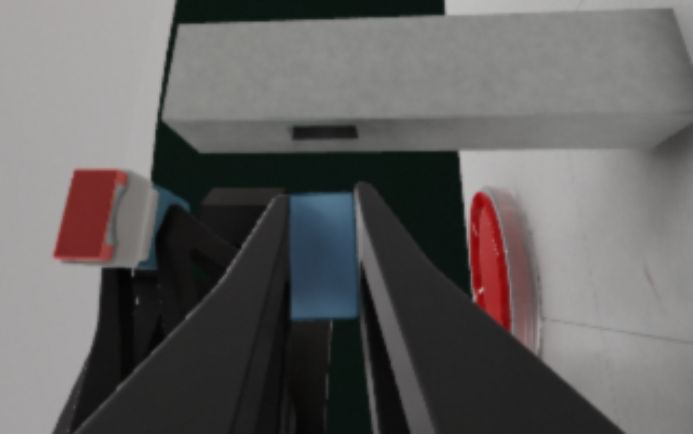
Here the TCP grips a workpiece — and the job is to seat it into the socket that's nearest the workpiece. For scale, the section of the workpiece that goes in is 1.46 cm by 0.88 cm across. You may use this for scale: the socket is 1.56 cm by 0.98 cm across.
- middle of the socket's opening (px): (323, 132)
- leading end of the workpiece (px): (321, 192)
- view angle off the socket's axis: 72°

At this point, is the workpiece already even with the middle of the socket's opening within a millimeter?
no
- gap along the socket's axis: 13 mm
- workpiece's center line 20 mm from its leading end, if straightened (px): (319, 297)

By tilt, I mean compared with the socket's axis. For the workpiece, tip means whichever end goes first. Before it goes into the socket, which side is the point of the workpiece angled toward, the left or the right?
It's angled toward the left.

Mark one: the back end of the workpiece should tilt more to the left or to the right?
left

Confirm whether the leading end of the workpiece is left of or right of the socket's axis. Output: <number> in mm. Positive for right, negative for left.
0

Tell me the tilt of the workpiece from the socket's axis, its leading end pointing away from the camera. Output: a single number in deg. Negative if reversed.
-7

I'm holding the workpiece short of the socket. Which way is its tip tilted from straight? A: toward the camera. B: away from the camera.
A

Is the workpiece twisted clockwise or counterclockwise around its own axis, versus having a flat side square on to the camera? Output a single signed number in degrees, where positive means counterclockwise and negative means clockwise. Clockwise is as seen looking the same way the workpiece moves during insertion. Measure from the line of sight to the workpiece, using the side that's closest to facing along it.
6

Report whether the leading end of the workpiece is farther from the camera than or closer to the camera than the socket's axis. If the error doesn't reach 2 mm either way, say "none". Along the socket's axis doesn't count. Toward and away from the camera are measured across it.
none
